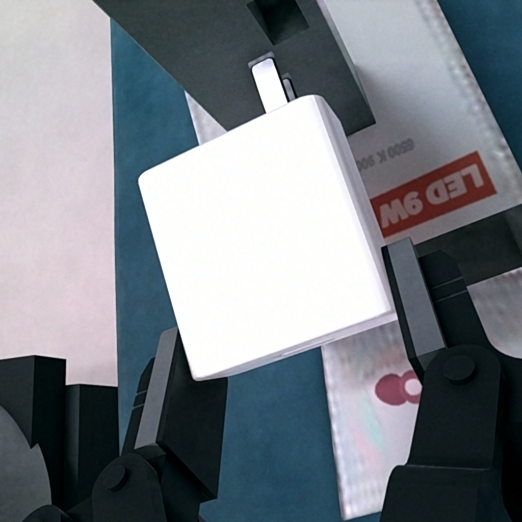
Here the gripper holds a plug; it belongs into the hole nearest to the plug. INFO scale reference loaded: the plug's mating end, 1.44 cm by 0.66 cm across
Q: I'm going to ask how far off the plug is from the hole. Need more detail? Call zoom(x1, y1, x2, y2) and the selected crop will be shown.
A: zoom(100, 0, 410, 310)
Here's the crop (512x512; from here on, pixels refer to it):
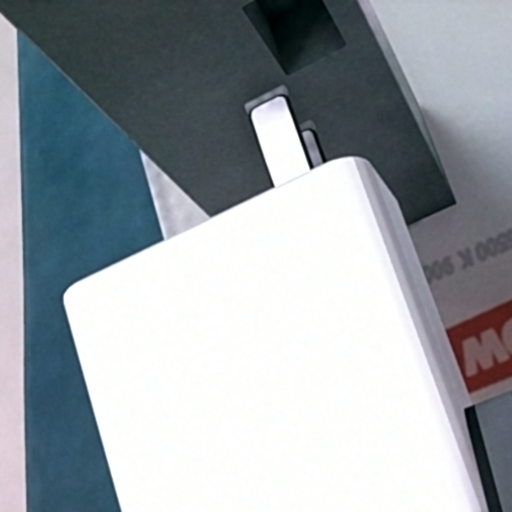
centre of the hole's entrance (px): (296, 27)
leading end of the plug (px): (279, 112)
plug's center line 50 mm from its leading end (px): (385, 415)
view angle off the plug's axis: 60°
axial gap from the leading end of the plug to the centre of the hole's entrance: 12 mm

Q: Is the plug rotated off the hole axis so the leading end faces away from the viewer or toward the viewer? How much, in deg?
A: toward, 7°

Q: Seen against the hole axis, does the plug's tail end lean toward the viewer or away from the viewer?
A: away

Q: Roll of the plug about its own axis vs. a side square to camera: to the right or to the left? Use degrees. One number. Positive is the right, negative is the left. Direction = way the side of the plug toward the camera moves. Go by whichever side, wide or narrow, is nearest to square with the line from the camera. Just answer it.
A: -11

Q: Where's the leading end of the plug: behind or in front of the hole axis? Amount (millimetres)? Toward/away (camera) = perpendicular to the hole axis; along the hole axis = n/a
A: behind, 2 mm

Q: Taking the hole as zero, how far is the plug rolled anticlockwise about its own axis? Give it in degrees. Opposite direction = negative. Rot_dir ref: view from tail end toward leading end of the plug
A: 0
